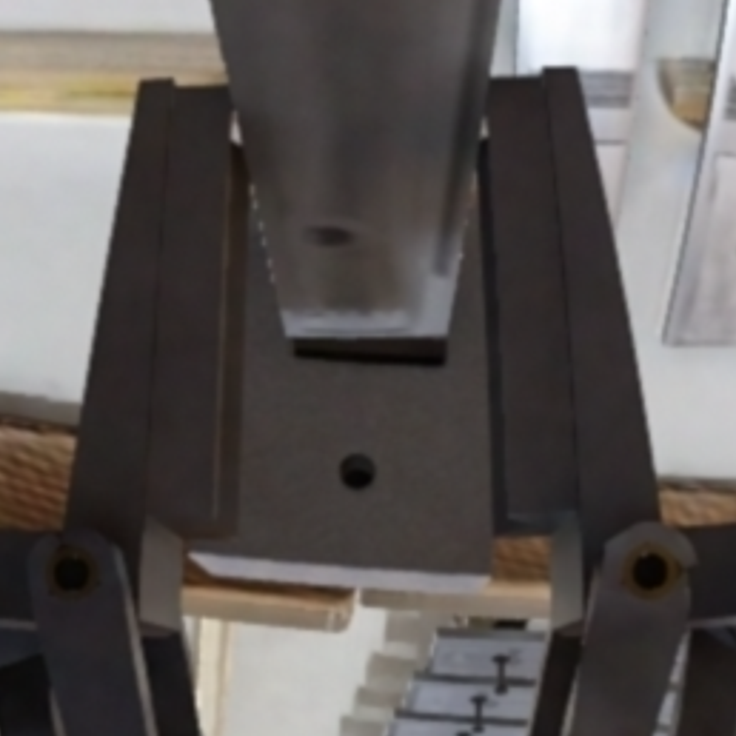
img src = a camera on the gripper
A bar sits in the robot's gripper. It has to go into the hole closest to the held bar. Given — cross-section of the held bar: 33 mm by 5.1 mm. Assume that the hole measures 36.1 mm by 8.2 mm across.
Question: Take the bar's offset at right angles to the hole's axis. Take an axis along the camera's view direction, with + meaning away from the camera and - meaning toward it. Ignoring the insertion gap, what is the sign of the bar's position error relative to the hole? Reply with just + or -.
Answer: -
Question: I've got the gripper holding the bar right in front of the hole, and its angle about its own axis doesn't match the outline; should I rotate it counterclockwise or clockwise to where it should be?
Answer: Rotate it 5° clockwise.
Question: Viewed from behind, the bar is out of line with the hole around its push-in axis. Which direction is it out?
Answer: Counterclockwise
